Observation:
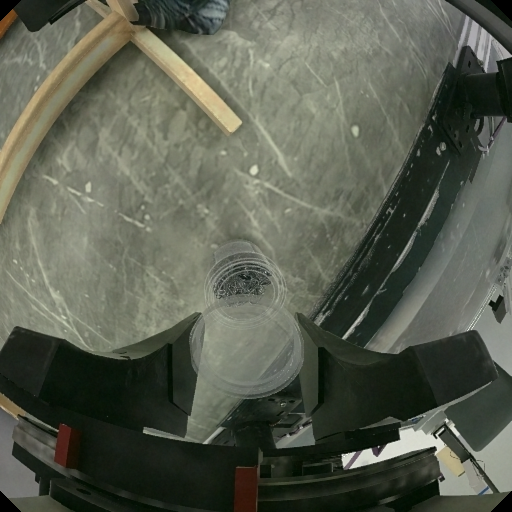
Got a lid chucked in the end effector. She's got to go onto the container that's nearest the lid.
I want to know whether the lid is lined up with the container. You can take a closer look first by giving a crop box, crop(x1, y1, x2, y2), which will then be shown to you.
crop(130, 210, 330, 410)
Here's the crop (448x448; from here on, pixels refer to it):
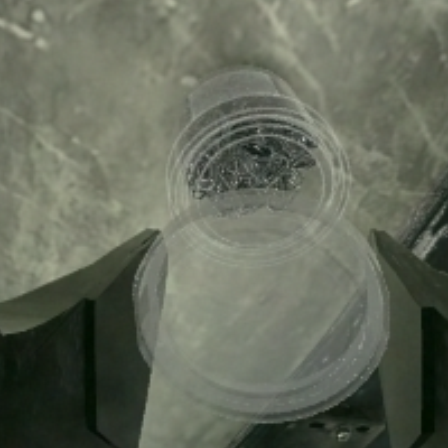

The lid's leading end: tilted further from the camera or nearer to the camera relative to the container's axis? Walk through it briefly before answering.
Leading end at (261, 302)
10 mm back along its center line: (259, 323)
If it were straight, that would be at (269, 331)
The difference has a component of 8.1 px nearer to the camera
At about 3.0 px/mm, that's 8.1 / 3.0 = 2.7 mm
Its back end leans asin(2.7 / 10) = 16° that way, so its leading end points further from the camera
Answer: further

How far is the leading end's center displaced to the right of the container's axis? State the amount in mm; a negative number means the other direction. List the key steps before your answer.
Leading end at (261, 302), container at (261, 195)
Gap along the axis ≈ 47.4 mm
Pushed straight on, it lands at (234, 200)
Its miss has a component of 28.0 px to the left
Scale that way ≈ 3.18 px/mm
Offset = 28.0 / 3.18 = 8.8 mm
Answer: -8.8

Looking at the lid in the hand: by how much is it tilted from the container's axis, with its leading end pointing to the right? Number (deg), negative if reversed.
10

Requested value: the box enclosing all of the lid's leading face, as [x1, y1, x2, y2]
[141, 187, 383, 394]

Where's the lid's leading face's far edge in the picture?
(287, 393)

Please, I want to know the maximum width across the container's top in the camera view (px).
153

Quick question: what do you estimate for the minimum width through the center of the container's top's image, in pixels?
129

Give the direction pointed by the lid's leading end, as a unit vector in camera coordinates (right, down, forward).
[0.02, -0.15, 0.99]

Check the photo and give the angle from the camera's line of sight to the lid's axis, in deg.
30
